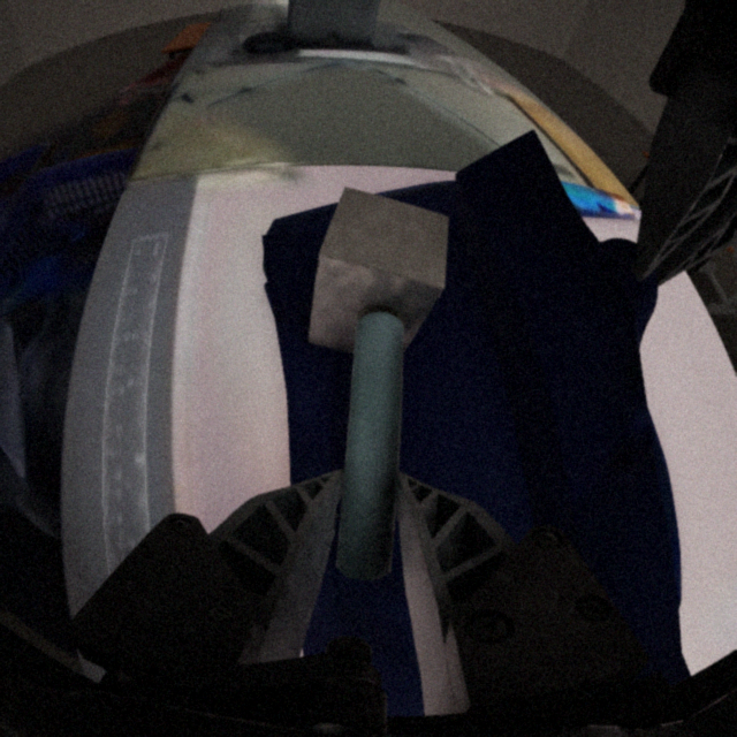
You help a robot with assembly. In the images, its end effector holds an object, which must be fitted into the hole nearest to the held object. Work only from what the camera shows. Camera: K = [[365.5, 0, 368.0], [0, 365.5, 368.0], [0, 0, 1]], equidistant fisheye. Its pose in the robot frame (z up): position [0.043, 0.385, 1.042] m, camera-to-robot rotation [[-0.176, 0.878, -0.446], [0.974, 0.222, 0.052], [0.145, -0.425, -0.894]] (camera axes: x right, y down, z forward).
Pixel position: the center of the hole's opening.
(381, 319)
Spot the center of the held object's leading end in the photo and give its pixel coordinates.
(380, 318)
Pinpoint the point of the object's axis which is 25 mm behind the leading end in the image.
(376, 381)
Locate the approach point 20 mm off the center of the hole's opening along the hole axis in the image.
(372, 364)
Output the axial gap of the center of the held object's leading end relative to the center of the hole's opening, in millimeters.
1.3
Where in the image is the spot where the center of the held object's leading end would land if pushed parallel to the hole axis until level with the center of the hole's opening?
(381, 316)
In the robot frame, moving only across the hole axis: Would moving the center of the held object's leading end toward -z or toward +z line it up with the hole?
-z
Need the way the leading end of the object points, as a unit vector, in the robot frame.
[-0.99, -0.12, 0.10]
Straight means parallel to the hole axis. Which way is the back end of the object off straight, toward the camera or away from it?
Away from the camera, by 6°.
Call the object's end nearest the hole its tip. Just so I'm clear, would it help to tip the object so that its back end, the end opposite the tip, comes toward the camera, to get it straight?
Yes
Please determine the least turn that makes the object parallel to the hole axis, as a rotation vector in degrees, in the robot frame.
[0, -6, -7]
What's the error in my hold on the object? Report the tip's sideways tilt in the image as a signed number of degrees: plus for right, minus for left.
-7°
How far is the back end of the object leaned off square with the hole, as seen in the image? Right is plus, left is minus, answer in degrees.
7°
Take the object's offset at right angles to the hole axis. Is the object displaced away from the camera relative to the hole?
No
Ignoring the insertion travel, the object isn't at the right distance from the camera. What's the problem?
It's too close to the camera.
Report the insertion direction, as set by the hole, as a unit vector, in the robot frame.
[-1.00, 0.00, 0.00]
